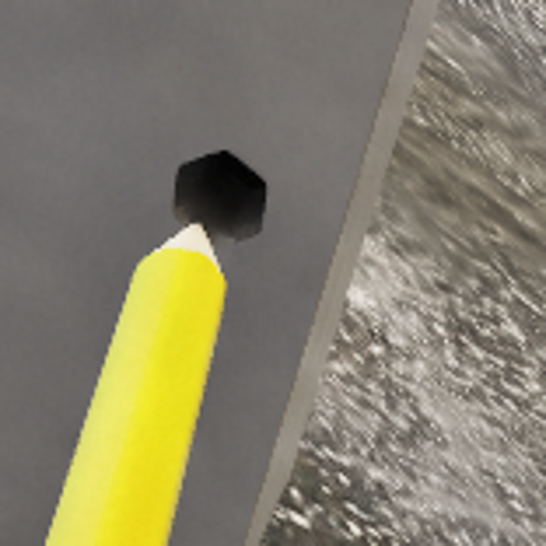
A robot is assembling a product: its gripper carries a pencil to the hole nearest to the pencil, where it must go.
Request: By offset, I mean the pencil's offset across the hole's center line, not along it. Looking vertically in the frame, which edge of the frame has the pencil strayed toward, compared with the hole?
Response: The top edge

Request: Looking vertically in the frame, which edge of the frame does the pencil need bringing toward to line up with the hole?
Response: The bottom edge

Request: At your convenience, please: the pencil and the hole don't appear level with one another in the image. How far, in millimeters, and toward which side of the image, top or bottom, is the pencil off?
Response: Toward the top, 2 mm

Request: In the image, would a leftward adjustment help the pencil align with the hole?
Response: Yes

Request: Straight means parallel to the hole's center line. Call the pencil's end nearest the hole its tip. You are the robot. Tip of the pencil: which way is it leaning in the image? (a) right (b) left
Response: b

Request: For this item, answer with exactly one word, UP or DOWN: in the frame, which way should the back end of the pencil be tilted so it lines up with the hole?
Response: UP

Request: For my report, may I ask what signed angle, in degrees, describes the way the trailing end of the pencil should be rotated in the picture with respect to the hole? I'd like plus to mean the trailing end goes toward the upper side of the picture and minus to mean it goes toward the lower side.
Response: +2°
